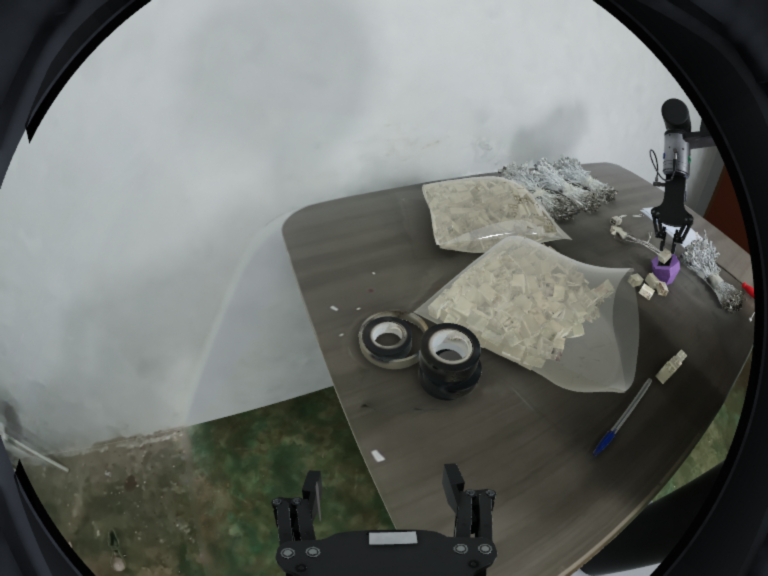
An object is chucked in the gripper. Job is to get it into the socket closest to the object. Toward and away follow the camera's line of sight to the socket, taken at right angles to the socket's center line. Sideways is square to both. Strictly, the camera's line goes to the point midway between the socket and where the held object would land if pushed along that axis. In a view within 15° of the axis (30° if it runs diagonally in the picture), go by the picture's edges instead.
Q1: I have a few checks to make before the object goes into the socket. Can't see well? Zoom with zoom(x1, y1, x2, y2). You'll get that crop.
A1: zoom(630, 200, 730, 300)
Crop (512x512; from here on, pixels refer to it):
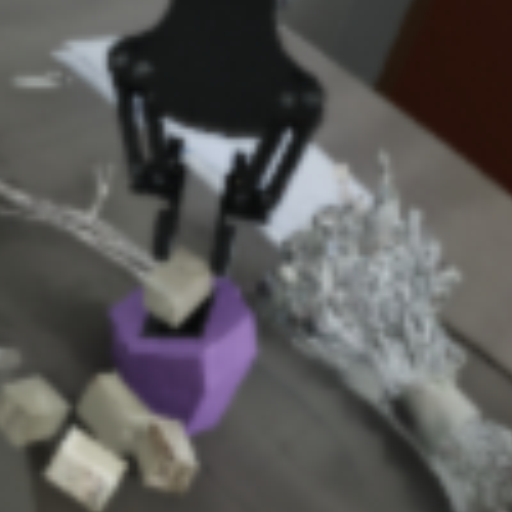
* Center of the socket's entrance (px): (179, 312)
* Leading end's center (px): (177, 299)
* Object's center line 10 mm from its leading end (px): (177, 280)
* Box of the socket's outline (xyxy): [145, 290, 212, 335]
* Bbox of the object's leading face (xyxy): [143, 271, 211, 328]
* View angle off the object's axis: 44°
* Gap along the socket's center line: 5.6 mm
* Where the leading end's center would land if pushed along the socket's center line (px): (179, 311)
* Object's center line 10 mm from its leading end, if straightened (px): (173, 276)

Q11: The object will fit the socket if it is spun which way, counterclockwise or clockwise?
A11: counterclockwise

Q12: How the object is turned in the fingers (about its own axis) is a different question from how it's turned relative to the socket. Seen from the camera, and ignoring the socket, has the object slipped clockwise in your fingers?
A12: Yes

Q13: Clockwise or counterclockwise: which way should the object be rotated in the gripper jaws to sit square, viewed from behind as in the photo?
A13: Counterclockwise

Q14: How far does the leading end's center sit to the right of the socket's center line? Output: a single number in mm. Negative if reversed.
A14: +0.2

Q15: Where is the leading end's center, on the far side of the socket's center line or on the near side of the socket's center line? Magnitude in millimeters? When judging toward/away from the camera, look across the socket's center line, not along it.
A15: Unclear from this view: probably between 7.0 mm to the near side and 8.0 mm to the far side. I'd look again from closer, or from another side.

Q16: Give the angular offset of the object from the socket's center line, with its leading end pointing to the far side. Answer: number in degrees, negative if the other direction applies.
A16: +14

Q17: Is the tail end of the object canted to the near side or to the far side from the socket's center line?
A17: Near side

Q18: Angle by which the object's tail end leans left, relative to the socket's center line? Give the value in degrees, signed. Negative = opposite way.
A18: -7
